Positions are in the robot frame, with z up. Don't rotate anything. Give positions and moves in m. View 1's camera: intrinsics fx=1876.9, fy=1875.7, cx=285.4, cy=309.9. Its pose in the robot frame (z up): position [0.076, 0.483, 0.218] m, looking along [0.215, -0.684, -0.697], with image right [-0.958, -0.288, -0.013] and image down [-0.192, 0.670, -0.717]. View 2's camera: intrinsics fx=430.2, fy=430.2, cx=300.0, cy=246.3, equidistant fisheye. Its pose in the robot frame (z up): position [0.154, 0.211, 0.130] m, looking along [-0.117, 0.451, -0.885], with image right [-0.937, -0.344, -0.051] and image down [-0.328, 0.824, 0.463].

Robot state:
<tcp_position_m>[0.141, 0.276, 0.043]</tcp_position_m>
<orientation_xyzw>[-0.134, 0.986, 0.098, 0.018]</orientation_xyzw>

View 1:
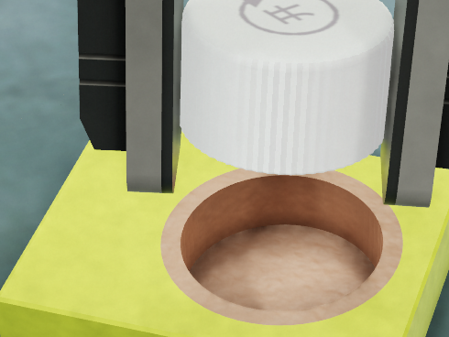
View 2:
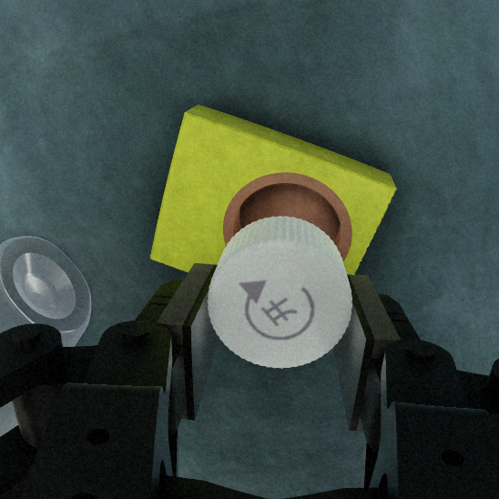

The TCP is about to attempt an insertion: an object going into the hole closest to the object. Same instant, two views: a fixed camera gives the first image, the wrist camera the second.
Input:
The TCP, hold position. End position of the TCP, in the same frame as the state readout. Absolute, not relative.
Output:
[0.141, 0.276, 0.043]
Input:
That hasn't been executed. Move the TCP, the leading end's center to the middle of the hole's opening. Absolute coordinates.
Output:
[0.141, 0.276, 0.019]
